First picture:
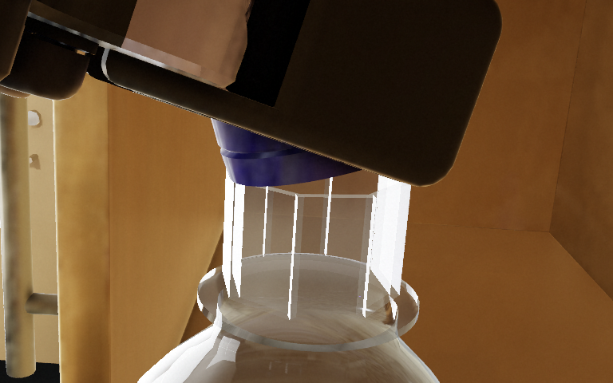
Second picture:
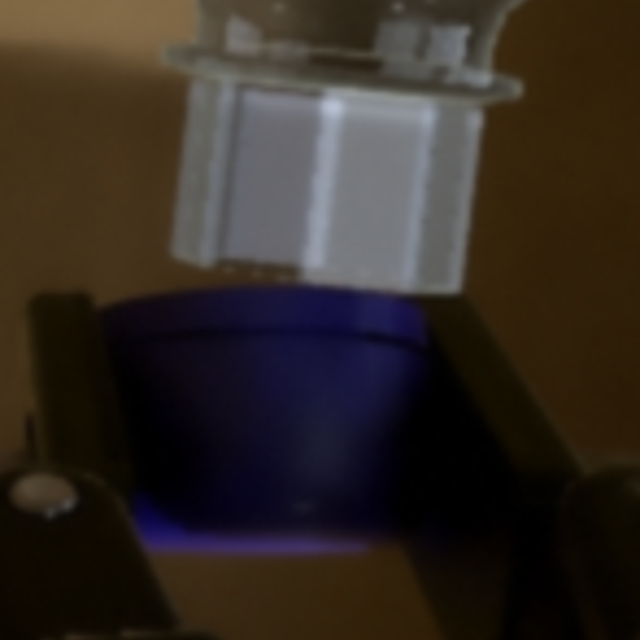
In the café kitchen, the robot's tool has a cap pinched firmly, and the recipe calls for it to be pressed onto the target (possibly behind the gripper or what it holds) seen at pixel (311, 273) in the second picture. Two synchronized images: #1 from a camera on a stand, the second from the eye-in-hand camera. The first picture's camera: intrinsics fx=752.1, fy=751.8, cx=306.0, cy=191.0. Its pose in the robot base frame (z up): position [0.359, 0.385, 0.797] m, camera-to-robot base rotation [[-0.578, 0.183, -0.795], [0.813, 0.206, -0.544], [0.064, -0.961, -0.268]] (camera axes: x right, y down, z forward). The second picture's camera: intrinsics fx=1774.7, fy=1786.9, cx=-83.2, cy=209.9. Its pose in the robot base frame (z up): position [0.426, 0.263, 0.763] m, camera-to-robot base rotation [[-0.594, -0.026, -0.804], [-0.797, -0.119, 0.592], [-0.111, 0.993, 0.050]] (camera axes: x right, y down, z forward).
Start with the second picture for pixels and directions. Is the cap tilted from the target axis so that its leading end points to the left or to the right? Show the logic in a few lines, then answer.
Leading end at (250, 321)
20 mm back along its center line: (258, 544)
If it were straight, that would be at (224, 537)
The difference has a component of 35.2 px to the right
At about 11.31 px/mm, that's 35.2 / 11.31 = 3.1 mm
Its tail end leans asin(3.1 / 20) = 9° that way, so its leading end points to the left
Final answer: left
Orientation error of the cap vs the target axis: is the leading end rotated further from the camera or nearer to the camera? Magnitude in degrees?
16° further
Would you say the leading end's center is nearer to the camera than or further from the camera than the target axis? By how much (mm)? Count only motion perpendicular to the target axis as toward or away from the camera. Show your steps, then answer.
The second picture: leading end at (250, 321), target at (311, 273)
The first picture: leading end at (342, 144), target at (317, 172)
Let g be the gap along the axis, d the offset away from the second picture's camera, and s the offset to the right in the second picture
s ≈ -4.9 mm
In the second picture it looks 5.0 mm out along the axis: 1.0 g - 0.06 d = 5.0
In the first picture it looks 3.0 mm across the axis (right is positive): 0.85 d - 0.53 s = 3.0
Solving: g = 5.0 mm, d = 0.5 mm
Final answer: 0.5 mm further
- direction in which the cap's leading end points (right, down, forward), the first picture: [0.25, 0.93, 0.26]
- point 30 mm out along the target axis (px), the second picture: (271, 601)
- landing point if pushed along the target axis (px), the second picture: (257, 266)
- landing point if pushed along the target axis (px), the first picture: (339, 181)
